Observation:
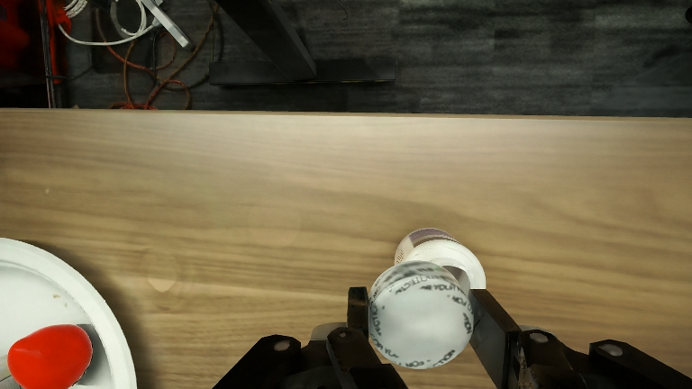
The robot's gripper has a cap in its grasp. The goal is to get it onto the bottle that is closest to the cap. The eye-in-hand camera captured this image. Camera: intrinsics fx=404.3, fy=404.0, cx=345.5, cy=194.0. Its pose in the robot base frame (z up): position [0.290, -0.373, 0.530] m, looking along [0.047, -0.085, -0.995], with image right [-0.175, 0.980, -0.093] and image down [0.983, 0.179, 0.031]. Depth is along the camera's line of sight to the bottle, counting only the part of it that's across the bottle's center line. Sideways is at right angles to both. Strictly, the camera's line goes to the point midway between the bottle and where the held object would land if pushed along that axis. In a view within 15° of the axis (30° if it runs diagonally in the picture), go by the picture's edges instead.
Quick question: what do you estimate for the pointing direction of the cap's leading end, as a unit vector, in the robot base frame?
[-0.20, -0.12, -0.97]

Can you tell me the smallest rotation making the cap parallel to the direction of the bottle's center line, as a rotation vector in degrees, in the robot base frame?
[7, -11, 0]

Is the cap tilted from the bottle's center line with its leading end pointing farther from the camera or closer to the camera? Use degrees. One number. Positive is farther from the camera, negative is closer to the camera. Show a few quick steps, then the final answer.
If it were straight, the cap would be seen about 17° from end-on
It's seen about 30° from end-on
Its back end leans 30 - 17 = 13° farther from the camera, so its leading end points closer to the camera
Final answer: -13

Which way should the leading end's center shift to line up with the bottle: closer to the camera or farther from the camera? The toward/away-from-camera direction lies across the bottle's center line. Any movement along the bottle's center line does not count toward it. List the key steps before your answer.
Leading end at [414, 302], bottle at [447, 294]
Gap along the axis ≈ 27.8 mm
Pushed straight on, it lands at [410, 285]
Its miss has a component of 22.3 px closer to the camera
Scale that way ≈ 2.08 px/mm
Offset = 22.3 / 2.08 = 10.7 mm
Final answer: farther

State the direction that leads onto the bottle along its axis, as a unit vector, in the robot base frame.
[0.00, 0.00, -1.00]

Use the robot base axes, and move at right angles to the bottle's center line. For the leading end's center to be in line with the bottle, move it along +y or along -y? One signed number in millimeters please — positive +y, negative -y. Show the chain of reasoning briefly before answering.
Move right ≈ 14.7 mm, along [-0.54, 0.84, 0.00]
Move farther from the camera ≈ 10.7 mm, along [0.84, 0.54, 0.00]
y: 14.7 × 0.84 + 10.7 × 0.54 = 18.1 mm
Final answer: 18.1

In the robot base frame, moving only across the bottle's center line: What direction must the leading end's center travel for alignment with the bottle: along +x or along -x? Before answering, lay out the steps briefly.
Move right ≈ 14.7 mm, along [-0.54, 0.84, 0.00]
Move farther from the camera ≈ 10.7 mm, along [0.84, 0.54, 0.00]
x: 14.7 × -0.54 + 10.7 × 0.84 = 1.0 mm
Final answer: +x
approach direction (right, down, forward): [0.09, -0.03, 1.00]
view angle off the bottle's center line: 18 deg
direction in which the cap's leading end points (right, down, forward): [0.01, -0.25, 0.97]
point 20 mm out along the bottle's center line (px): [455, 307]
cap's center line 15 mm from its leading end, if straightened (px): [418, 314]
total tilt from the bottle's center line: 13 deg
